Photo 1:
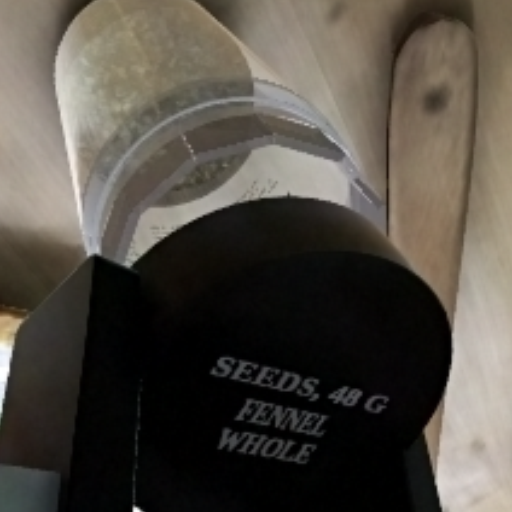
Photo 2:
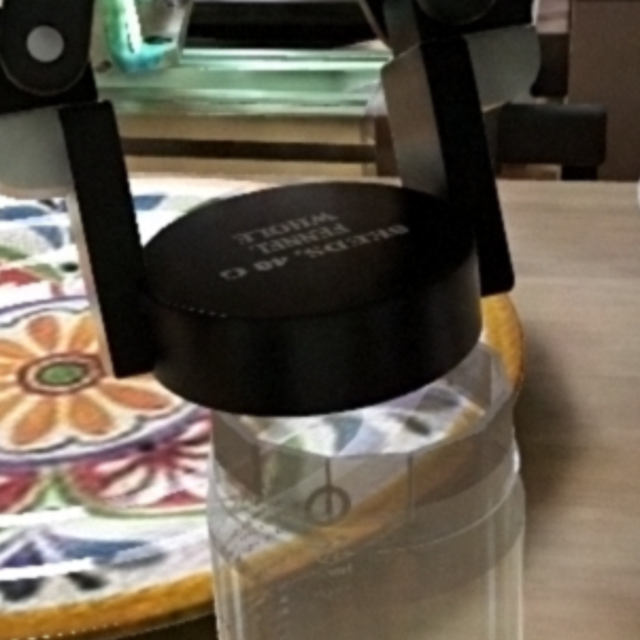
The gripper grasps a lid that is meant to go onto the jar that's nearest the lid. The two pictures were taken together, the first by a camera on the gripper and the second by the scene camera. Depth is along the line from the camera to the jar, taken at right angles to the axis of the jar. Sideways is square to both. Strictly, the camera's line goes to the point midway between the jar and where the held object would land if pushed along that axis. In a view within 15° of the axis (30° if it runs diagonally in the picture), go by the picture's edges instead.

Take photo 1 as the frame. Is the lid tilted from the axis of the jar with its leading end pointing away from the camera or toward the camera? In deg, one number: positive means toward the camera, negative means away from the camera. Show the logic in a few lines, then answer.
If it were straight, the lid would be seen about 41° from end-on
It's seen about 44° from end-on
Its rear end leans 44 - 41 = 3° away from the camera, so its leading end points toward the camera
So: 3
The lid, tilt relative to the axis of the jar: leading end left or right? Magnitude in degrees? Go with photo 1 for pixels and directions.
1 degree left
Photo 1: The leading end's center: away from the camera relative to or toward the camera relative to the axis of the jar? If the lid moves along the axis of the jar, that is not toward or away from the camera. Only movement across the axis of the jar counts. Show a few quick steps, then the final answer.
Photo 1: leading end at x=255, y=344, jar at x=256, y=274
Photo 2: leading end at x=313, y=330, jar at x=359, y=379
Let g be the gap along the axis, d the offset away from photo 1's camera, and s the offset to the right in photo 1
s ≈ -4.7 mm
In photo 1 it looks 8.6 mm out along the axis: 0.59 g + 0.81 d + 0.03 s = 8.6
In photo 2 it looks 7.1 mm out along the axis: 0.87 g + 0.11 d - 0.48 s = 7.1
Solving: g = 4.6 mm, d = 7.4 mm
So: away
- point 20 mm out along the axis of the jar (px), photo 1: x=305, y=361
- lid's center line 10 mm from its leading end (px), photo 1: x=280, y=392
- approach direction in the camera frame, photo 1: [-0.26, -0.47, 0.84]
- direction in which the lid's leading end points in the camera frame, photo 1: [-0.29, -0.51, 0.81]
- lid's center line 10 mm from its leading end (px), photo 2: x=305, y=265
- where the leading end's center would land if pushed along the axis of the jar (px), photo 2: x=314, y=359
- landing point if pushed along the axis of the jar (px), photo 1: x=246, y=325
